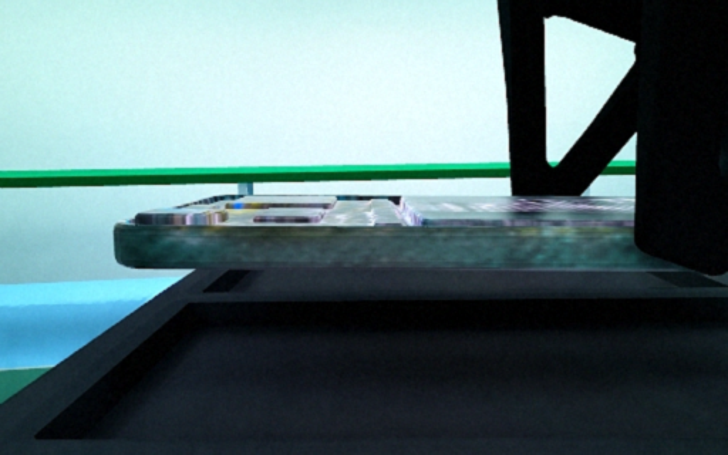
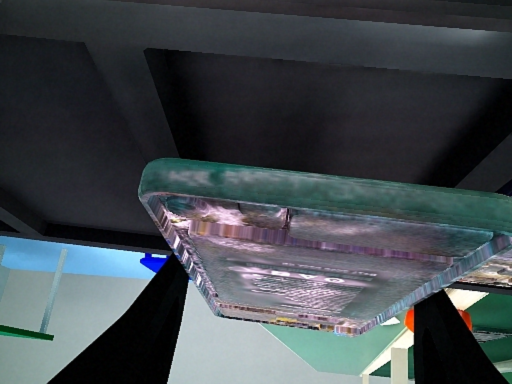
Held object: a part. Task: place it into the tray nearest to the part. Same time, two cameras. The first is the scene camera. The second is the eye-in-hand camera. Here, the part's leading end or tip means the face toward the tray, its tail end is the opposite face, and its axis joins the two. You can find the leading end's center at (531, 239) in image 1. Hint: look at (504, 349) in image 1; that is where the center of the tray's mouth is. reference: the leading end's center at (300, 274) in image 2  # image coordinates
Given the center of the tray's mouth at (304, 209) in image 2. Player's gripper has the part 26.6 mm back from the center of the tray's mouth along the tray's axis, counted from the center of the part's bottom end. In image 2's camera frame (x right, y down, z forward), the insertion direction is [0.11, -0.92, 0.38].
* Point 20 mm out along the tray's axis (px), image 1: (506, 267)
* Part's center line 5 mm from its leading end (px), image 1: (532, 217)
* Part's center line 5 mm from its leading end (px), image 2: (299, 288)
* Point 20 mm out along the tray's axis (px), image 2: (301, 260)
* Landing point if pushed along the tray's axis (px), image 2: (305, 203)
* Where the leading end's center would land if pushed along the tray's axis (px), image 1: (528, 349)
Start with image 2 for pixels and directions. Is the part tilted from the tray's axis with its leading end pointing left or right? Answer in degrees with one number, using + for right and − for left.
1
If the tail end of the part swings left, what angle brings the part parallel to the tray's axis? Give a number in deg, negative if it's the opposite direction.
-1
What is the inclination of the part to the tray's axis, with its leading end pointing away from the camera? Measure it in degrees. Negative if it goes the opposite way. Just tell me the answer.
1
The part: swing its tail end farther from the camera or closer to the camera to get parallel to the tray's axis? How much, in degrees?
Farther, 1°
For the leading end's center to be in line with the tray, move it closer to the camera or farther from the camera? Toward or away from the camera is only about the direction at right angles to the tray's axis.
Farther
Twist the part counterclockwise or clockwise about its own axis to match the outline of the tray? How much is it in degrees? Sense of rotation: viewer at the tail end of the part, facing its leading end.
Clockwise, 1°
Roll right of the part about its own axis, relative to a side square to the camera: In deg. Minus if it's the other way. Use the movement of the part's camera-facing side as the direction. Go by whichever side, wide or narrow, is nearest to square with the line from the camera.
3
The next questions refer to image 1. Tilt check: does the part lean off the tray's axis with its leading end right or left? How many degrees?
Left, 1°
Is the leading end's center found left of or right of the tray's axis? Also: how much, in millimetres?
Right, 5 mm
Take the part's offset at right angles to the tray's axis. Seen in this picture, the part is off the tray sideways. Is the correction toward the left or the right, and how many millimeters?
Toward the left, 5 mm
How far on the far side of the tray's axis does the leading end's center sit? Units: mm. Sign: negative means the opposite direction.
2
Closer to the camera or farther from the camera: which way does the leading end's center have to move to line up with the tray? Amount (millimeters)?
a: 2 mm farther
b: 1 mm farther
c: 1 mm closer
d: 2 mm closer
d
